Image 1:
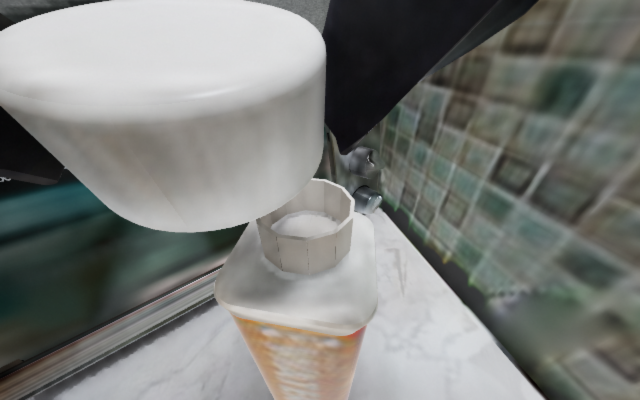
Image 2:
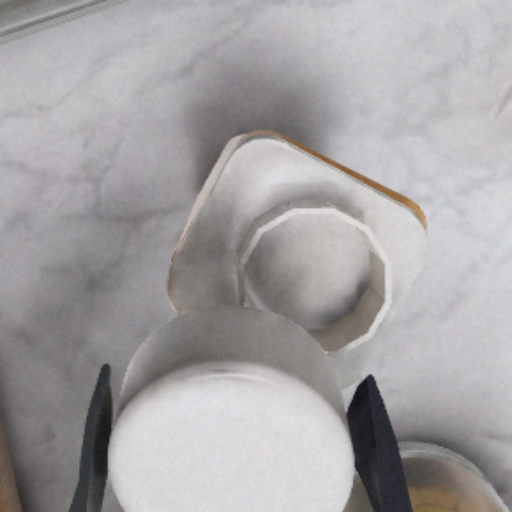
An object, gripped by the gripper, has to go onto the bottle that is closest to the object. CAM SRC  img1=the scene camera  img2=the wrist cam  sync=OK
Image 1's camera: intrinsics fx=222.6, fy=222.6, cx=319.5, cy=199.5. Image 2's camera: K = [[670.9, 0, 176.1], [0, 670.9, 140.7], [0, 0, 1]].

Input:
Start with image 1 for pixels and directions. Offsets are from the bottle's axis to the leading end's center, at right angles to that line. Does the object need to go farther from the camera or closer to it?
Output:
Farther from the camera, by 16.5 mm.

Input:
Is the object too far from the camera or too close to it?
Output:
Too close to the camera, by 16.5 mm.

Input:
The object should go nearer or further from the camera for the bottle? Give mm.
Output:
Further, 16.5 mm.

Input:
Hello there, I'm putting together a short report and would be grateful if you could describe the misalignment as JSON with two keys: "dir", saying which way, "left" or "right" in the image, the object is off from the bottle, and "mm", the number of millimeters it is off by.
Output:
{"dir": "left", "mm": 19.0}

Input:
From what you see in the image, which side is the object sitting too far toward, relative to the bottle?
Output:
The left

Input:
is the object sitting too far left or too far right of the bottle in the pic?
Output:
too far left

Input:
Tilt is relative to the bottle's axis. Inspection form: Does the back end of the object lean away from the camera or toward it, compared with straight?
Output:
The back end leans 15.3° toward the camera.

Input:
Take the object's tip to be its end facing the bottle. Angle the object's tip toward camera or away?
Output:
toward

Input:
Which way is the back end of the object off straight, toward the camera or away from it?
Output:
Toward the camera, by 15.3°.
